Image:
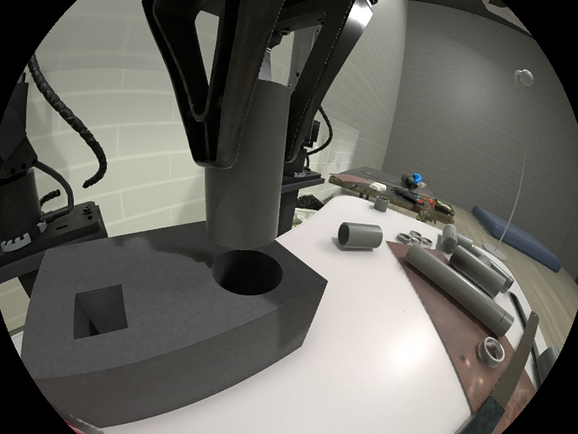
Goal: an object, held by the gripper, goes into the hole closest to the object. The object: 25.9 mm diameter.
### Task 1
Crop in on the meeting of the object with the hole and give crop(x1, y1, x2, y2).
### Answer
crop(80, 100, 350, 370)
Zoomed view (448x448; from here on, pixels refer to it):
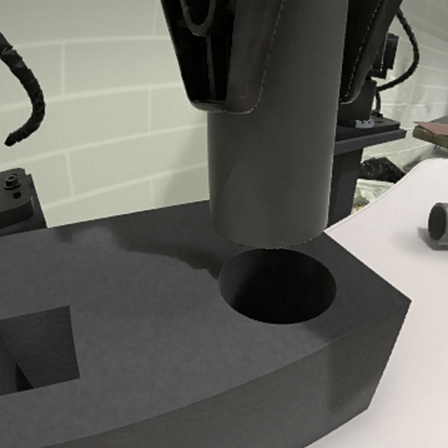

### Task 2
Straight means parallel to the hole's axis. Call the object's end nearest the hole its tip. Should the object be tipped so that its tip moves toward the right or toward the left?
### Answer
Its tip should move toward the left.

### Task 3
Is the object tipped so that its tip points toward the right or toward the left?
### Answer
Its tip points toward the right.

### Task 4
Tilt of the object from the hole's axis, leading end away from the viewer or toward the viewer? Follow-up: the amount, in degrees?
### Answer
2° toward

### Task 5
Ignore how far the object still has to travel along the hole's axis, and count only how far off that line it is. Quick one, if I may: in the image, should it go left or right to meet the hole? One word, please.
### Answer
right

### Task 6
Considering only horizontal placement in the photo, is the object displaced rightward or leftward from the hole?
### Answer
It's displaced leftward.

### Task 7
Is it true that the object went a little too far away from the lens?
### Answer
Yes

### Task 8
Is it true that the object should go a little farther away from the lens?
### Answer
No
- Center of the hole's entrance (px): (277, 281)
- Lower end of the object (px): (269, 218)
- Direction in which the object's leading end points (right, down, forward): [-0.10, 0.92, 0.38]
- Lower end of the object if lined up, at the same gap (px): (282, 228)
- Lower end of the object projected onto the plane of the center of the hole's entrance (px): (265, 270)
